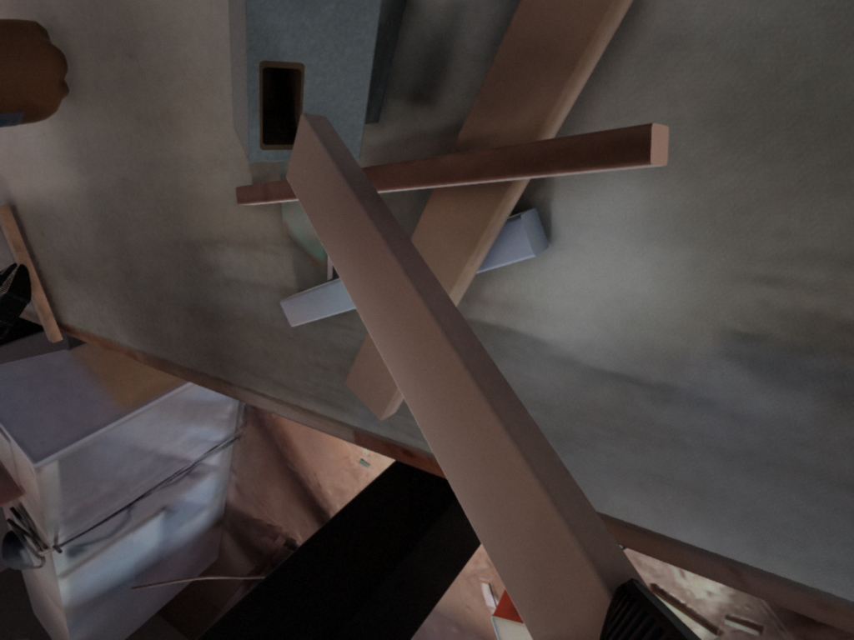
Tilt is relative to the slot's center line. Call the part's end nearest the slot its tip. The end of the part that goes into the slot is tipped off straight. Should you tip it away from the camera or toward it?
away
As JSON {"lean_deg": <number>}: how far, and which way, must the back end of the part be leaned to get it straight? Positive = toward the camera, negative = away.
{"lean_deg": 3}
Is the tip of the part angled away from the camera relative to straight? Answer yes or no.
no
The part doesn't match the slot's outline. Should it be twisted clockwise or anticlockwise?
anticlockwise
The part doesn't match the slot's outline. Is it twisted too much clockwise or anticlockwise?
clockwise
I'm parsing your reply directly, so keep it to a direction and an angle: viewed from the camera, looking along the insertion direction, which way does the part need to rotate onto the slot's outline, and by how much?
counterclockwise 10°
